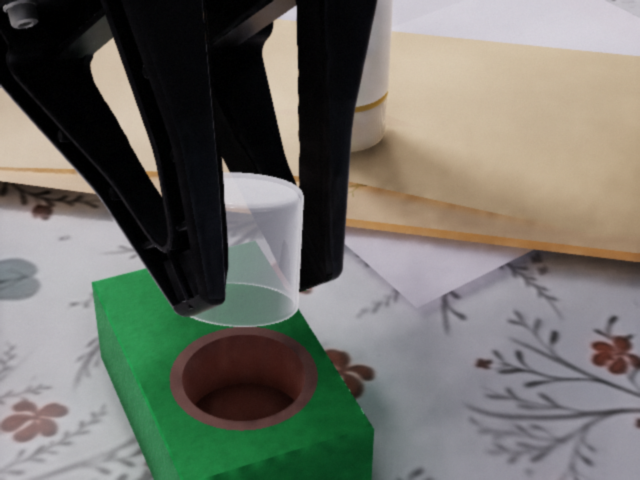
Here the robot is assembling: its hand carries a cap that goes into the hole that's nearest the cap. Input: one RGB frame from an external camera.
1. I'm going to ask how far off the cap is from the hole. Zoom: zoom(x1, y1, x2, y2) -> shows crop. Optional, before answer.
zoom(110, 100, 450, 440)
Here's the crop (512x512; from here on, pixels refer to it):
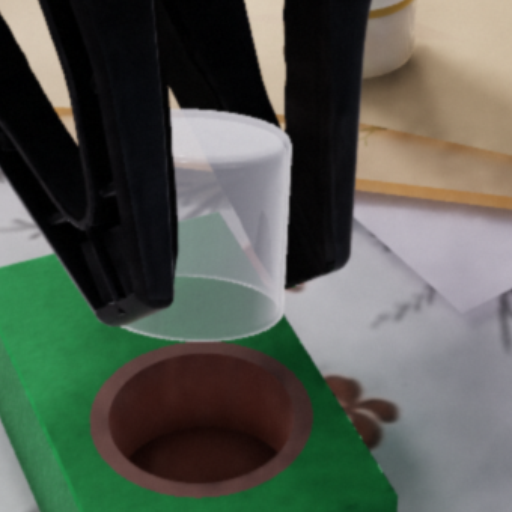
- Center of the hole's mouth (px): (201, 415)
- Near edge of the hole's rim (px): (204, 483)
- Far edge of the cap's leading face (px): (186, 274)
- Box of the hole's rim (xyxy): [108, 353, 293, 483]
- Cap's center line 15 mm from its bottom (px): (195, 204)
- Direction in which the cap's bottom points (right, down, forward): [-0.07, 0.95, 0.31]
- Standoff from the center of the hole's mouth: 1.93 cm
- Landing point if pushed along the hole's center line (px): (194, 406)
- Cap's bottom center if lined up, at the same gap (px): (198, 315)
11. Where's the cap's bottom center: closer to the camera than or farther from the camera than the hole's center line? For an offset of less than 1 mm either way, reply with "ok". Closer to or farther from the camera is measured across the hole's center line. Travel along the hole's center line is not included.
Farther
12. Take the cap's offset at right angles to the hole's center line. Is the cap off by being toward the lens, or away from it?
Away from the lens, 2.0 mm.
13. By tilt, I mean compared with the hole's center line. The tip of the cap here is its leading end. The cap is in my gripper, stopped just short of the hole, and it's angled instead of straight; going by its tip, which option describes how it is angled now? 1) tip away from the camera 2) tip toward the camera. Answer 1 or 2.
2
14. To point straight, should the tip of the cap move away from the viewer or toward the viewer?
away
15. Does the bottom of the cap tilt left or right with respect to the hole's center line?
Left
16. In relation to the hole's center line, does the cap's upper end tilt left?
No
